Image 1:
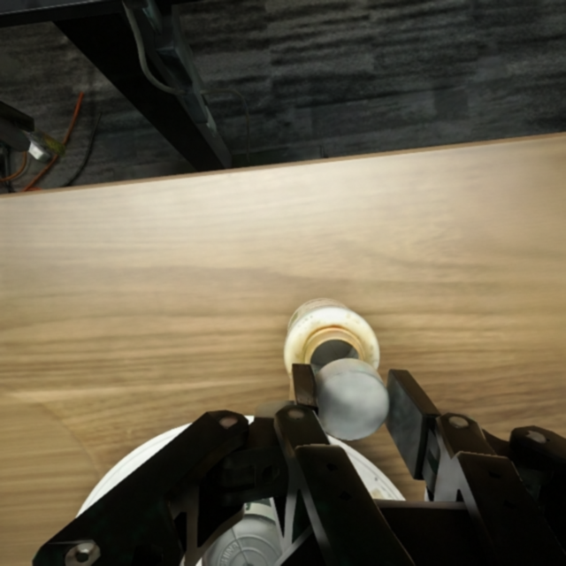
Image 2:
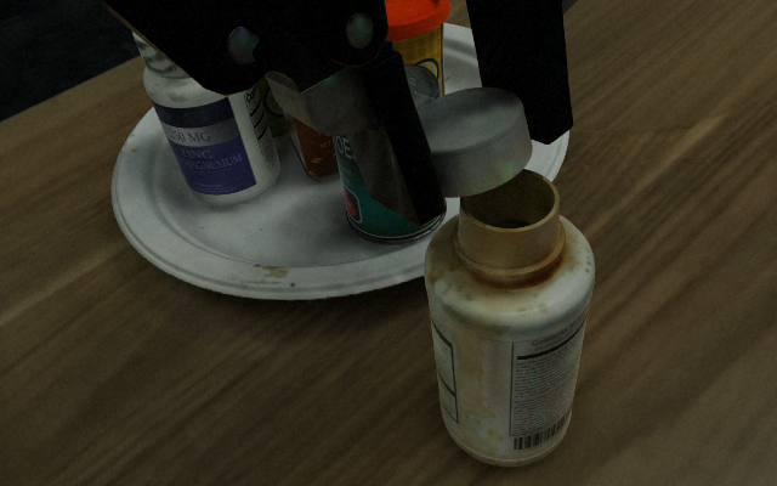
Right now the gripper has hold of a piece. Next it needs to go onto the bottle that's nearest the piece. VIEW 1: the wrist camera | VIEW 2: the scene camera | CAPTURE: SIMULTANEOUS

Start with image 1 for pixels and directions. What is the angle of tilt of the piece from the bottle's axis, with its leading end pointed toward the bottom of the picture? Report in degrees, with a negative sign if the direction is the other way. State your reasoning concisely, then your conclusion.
Leading end at [346, 392]
10 mm back along its center line: [351, 405]
If it were straight, that would be at [349, 400]
The difference has a component of 5.3 px toward the bottom of the picture
At about 2.83 px/mm, that's 5.3 / 2.83 = 1.9 mm
Its back end leans asin(1.9 / 10) = 11° that way, so its leading end points toward the top of the picture
Final answer: -11
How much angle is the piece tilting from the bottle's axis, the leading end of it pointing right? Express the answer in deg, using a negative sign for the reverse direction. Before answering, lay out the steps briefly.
Leading end at [346, 392]
10 mm back along its center line: [351, 405]
If it were straight, that would be at [349, 400]
The difference has a component of 2.2 px right
At about 2.86 px/mm, that's 2.2 / 2.86 = 0.8 mm
Its back end leans asin(0.8 / 10) = 5° that way, so its leading end points left
Final answer: -5
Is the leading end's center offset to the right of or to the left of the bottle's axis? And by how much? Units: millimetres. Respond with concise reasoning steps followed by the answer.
Leading end at [346, 392], bottle at [335, 364]
Gap along the axis ≈ 7.5 mm
Pushed straight on, it lands at [344, 387]
Its miss has a component of 8.7 px right
Scale that way ≈ 2.57 px/mm
Offset = 8.7 / 2.57 = 3.4 mm
Final answer: right, 3.4 mm
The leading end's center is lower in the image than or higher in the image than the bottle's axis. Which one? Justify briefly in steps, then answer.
Leading end at [346, 392], bottle at [335, 364]
Gap along the axis ≈ 7.5 mm
Pushed straight on, it lands at [344, 387]
Its miss has a component of 22.5 px toward the bottom of the picture
Scale that way ≈ 2.55 px/mm
Offset = 22.5 / 2.55 = 8.8 mm
Final answer: lower
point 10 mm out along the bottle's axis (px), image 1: [337, 370]
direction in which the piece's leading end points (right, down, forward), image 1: [-0.04, -0.20, 0.98]
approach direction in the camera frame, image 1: [0.04, -0.02, 1.00]
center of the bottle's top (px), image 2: [509, 197]
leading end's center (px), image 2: [470, 161]
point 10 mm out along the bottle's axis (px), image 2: [510, 162]
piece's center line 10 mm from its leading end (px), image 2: [460, 123]
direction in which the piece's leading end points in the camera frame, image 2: [0.29, 0.74, 0.61]
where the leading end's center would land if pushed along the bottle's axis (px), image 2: [470, 187]
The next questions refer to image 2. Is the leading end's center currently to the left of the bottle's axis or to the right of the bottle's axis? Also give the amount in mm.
left, 8.7 mm
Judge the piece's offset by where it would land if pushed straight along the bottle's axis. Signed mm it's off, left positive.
8.7 mm
